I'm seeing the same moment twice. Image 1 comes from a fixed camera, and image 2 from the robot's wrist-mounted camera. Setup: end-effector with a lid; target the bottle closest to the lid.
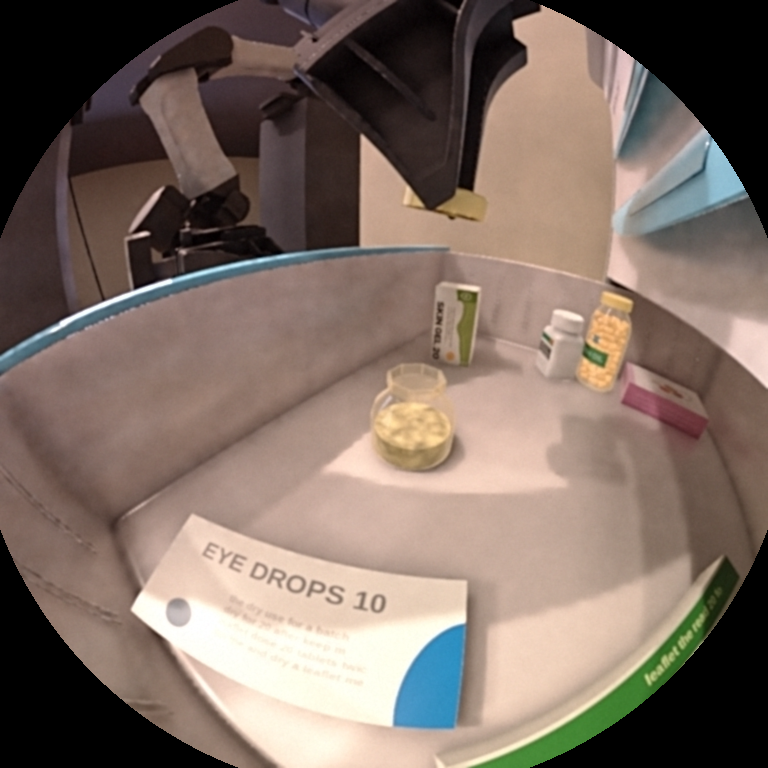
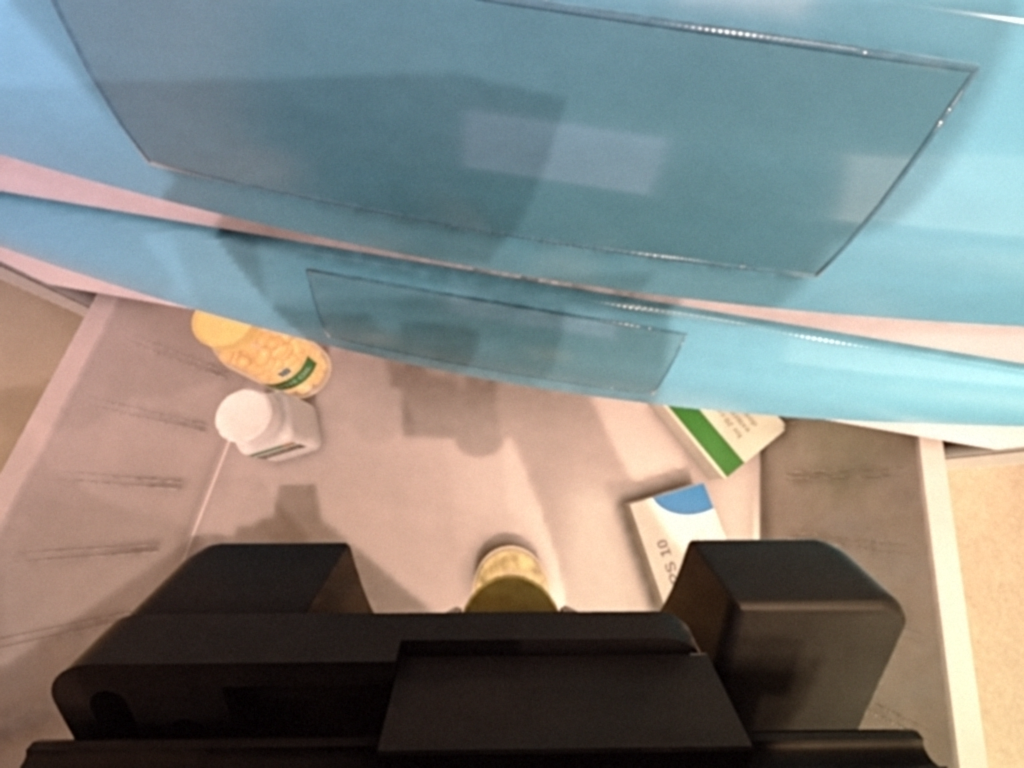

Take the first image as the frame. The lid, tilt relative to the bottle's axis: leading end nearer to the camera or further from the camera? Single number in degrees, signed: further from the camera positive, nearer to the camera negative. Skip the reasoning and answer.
2
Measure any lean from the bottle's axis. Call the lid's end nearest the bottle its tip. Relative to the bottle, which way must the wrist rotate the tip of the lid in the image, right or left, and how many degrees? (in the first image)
Right, 8 degrees
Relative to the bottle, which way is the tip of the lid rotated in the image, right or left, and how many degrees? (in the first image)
Left, 8 degrees
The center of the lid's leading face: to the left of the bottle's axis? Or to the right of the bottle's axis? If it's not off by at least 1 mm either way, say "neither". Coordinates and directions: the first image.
Right
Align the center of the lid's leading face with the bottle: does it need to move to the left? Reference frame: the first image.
Yes
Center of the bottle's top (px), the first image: (416, 376)
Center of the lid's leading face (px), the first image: (443, 212)
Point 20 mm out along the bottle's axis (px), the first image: (419, 340)
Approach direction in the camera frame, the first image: [-0.01, 0.87, 0.50]
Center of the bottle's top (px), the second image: (512, 600)
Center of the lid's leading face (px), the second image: (510, 629)
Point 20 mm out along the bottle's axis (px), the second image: (513, 609)
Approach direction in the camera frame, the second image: [-0.03, 0.29, 0.96]
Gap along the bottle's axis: 80.8 mm
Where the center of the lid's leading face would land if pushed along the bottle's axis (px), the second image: (507, 586)
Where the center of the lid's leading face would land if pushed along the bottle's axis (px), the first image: (431, 376)
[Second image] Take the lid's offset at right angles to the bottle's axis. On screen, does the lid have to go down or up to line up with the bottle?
Down
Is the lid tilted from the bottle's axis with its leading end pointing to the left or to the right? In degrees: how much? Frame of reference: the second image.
0°
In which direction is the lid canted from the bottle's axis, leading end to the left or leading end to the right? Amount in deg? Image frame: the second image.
0°
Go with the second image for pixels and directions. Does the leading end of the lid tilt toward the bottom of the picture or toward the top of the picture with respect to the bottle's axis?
Down
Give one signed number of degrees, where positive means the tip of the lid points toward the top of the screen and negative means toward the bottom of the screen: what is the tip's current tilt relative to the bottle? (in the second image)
-8
